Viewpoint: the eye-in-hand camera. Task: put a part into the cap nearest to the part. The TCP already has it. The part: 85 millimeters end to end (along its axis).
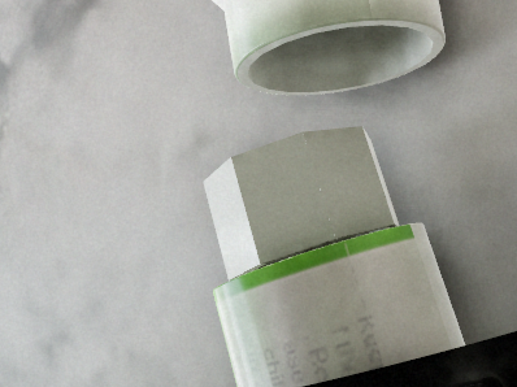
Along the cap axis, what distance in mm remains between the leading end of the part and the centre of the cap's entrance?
11.6 mm
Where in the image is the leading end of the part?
(290, 159)
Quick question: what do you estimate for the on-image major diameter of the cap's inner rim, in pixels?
188
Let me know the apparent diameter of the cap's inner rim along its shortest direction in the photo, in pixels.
60
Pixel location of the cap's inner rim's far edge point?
(340, 89)
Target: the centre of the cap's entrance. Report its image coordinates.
(341, 63)
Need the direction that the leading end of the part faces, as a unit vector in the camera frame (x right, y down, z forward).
[-0.30, -0.93, 0.22]
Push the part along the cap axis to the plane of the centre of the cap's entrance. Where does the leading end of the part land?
(278, 79)
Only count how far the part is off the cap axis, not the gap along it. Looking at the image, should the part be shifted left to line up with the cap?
No
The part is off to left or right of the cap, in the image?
Left
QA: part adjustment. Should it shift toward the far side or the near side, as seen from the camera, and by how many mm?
Near side, 3.0 mm
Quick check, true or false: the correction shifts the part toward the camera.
True
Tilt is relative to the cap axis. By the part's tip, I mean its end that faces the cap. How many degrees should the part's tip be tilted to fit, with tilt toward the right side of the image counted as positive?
8°
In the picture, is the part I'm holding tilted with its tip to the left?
Yes
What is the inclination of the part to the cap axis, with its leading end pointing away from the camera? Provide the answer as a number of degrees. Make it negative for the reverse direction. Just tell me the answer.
4
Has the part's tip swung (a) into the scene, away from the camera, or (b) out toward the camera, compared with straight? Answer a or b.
a
